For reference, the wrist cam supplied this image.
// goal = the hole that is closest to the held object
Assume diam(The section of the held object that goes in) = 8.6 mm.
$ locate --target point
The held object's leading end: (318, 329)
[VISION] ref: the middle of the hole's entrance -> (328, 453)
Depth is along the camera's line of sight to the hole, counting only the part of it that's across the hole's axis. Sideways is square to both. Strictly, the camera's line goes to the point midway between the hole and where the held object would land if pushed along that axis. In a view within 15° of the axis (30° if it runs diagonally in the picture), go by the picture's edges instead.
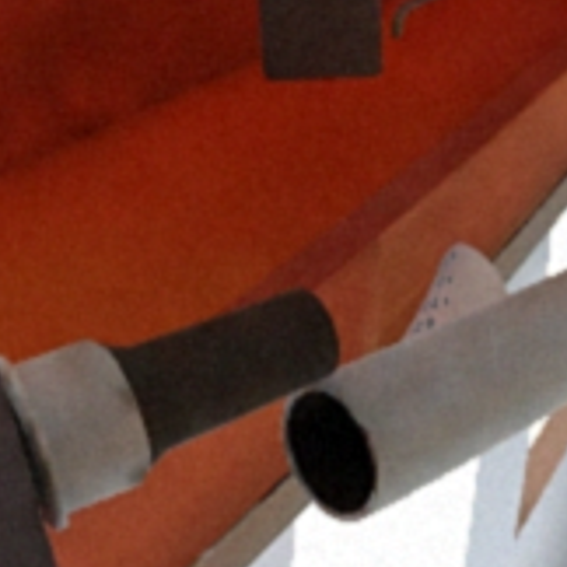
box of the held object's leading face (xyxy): [294, 285, 344, 373]
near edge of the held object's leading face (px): (335, 319)
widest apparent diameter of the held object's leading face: 94 px
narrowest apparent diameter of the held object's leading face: 38 px
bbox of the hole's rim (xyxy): [286, 391, 373, 514]
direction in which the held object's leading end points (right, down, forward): [0.93, -0.31, 0.19]
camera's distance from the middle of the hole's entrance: 10.8 cm
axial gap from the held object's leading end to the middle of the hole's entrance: 5 mm
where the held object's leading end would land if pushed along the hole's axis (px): (358, 313)
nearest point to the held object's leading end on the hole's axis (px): (290, 471)
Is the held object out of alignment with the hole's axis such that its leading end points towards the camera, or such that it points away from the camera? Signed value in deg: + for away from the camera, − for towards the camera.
-13
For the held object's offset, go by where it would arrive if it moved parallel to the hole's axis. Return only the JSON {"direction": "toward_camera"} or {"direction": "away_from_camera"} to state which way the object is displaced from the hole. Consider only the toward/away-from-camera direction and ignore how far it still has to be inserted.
{"direction": "toward_camera"}
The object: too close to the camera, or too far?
Too close
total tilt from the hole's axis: 13 degrees
